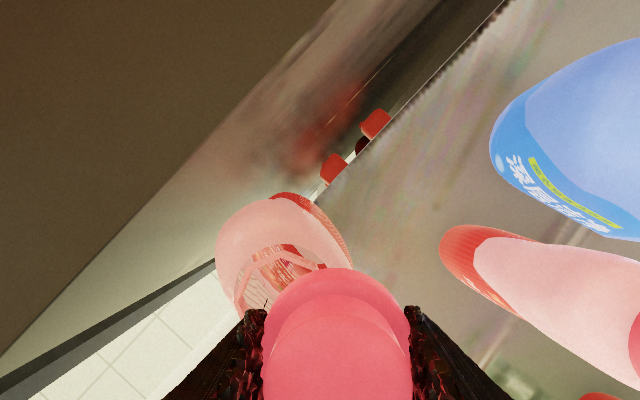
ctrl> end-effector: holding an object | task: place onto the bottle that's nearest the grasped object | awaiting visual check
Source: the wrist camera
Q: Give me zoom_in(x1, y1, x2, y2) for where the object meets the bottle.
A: zoom_in(160, 30, 530, 400)
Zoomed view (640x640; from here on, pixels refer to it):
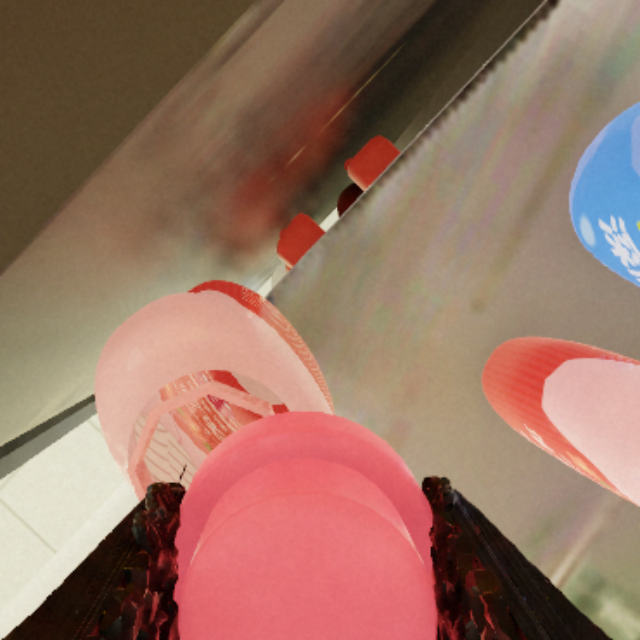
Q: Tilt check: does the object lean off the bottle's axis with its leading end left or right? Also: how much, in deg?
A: 1.1° right
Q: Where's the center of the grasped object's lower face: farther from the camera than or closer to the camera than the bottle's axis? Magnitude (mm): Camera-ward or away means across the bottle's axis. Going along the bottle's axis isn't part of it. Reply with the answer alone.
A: 0 mm
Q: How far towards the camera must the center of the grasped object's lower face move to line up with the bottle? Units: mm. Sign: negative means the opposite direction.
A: 0
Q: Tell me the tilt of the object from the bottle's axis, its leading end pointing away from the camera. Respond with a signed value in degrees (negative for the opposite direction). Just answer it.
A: +1.1
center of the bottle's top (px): [210, 469]
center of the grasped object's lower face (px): [303, 536]
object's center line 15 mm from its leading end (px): [305, 578]
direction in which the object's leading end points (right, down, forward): [0.03, 0.01, 1.00]
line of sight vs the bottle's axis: 16.3°
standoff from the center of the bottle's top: 26 mm
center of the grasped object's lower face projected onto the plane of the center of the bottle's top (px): [299, 484]
